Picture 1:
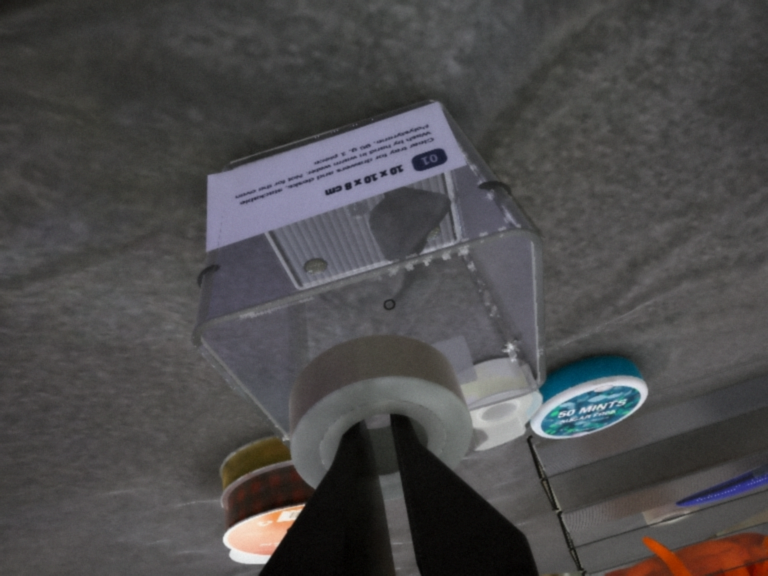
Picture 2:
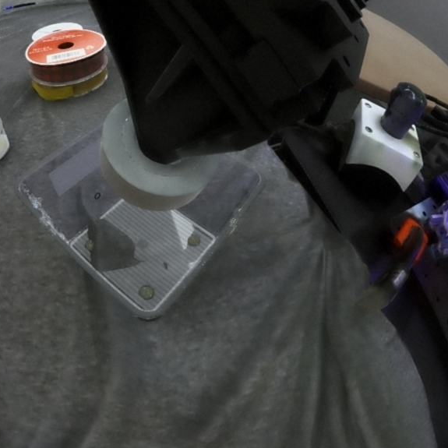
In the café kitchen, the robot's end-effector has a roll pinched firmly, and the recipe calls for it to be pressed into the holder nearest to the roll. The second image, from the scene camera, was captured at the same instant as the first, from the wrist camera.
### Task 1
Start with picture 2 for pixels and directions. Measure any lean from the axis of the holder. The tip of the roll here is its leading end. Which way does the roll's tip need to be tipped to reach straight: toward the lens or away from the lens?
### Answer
Toward the lens, by 12°.
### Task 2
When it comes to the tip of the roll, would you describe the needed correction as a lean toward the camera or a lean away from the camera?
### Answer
Toward
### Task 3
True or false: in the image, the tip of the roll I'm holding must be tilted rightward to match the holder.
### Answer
True
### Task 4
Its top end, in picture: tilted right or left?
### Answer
right
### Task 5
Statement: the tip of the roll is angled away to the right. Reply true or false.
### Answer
false
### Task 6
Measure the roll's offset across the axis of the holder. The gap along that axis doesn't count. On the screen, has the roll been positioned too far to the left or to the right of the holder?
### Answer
It has been positioned too far to the right.
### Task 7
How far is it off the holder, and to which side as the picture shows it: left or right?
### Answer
7.1 mm to the right
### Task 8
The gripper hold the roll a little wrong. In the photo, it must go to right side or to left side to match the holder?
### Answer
Left side
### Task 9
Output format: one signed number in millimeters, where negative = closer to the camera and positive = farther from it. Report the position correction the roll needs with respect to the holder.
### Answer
-5.3
